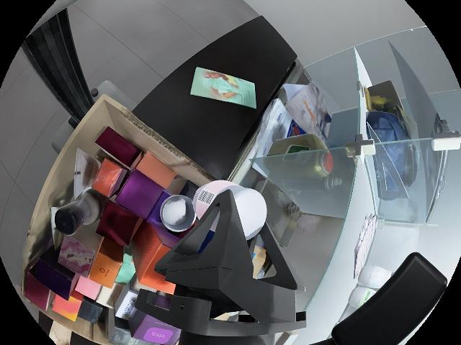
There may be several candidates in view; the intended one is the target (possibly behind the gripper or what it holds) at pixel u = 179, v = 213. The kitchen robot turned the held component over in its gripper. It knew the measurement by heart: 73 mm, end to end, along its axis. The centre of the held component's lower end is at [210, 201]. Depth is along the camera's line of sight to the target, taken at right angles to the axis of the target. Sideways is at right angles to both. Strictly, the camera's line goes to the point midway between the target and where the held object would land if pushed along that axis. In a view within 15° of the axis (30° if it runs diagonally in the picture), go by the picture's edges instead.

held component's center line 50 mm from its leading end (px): [233, 210]
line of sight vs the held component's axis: 27 deg
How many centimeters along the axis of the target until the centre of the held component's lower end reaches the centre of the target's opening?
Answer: Hard to tell from this far: roughly 3.1 to 5.6 cm. A closer look would settle it.
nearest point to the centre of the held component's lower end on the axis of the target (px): [190, 222]
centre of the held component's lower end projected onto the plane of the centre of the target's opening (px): [195, 197]
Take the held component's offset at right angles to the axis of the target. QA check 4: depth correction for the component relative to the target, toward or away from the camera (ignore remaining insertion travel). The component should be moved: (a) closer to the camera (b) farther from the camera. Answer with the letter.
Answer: a
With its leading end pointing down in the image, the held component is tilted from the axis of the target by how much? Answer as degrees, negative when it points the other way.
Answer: -3
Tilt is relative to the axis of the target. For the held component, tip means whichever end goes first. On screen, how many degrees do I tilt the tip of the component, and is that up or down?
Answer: 3°, down
